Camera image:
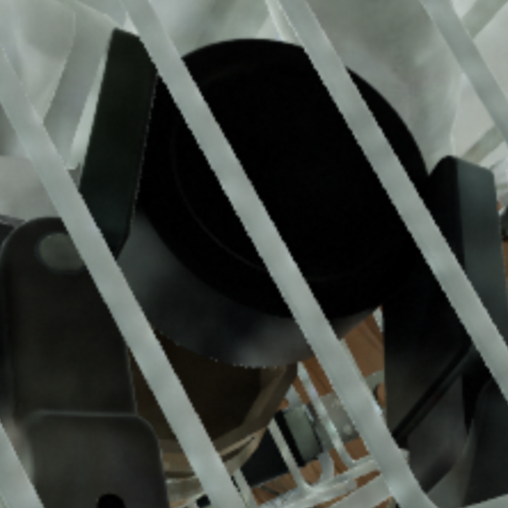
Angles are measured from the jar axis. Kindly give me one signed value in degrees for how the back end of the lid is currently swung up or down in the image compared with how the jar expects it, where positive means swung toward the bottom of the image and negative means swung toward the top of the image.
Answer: -6°

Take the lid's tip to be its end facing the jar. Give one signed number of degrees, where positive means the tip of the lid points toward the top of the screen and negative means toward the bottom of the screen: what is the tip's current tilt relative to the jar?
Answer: -6

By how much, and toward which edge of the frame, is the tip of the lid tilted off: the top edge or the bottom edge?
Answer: 6° toward the bottom edge

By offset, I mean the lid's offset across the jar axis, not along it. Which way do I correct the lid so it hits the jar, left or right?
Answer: left

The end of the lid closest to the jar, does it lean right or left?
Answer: It leans left.

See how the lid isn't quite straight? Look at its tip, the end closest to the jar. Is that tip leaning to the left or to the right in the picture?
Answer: Left

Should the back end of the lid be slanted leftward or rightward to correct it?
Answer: It should be slanted leftward.

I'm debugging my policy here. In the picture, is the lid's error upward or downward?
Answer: Upward

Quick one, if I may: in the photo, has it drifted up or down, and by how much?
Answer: Up, 11 mm

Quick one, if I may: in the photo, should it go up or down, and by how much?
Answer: Down, 11 mm
